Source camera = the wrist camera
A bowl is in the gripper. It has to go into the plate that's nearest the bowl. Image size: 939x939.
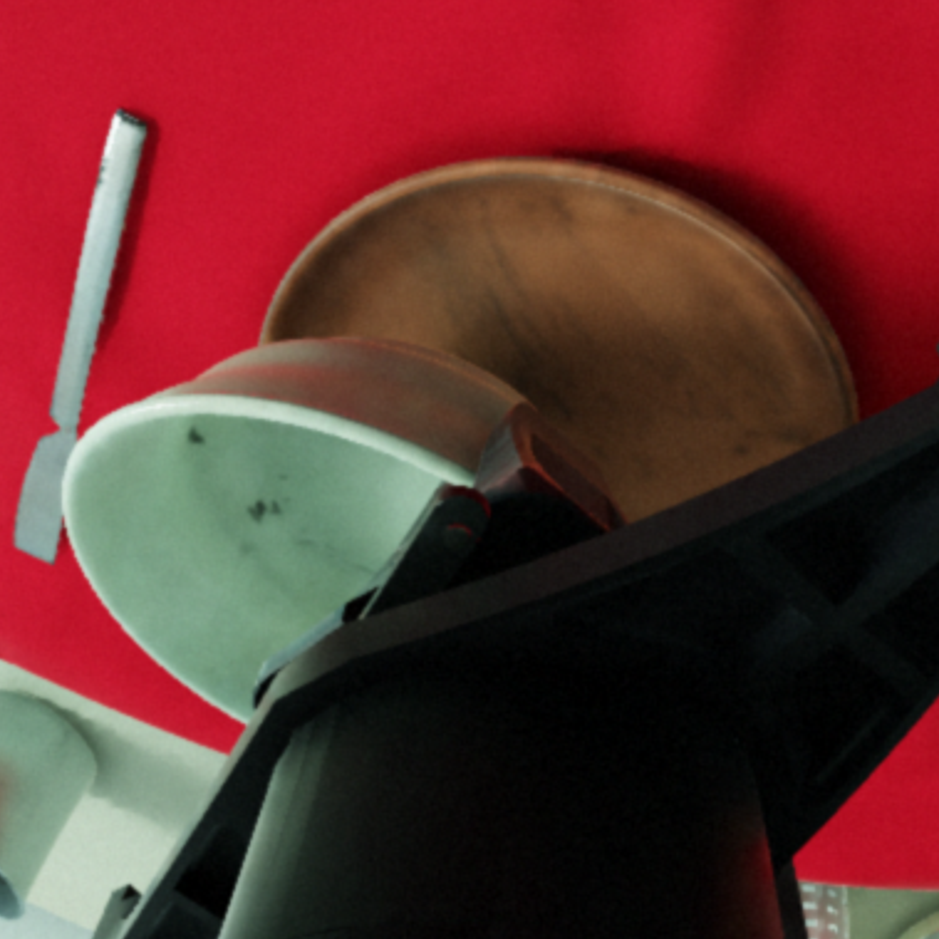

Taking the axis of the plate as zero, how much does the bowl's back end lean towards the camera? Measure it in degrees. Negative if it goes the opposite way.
-9

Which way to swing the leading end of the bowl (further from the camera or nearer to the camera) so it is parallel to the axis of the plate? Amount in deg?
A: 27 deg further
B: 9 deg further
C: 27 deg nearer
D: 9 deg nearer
B

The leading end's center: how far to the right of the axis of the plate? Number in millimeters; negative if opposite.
-27.3

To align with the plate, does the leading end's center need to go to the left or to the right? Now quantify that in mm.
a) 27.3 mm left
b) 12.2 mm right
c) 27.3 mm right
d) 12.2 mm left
c

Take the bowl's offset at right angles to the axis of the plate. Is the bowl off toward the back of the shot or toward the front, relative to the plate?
Toward the back

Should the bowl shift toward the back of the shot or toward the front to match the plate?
Toward the front
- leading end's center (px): (408, 471)
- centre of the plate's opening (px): (542, 452)
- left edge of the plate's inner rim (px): (270, 334)
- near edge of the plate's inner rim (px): (657, 199)
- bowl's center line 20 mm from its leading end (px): (379, 531)
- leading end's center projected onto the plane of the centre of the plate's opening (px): (425, 440)
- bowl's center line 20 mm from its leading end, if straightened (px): (381, 522)
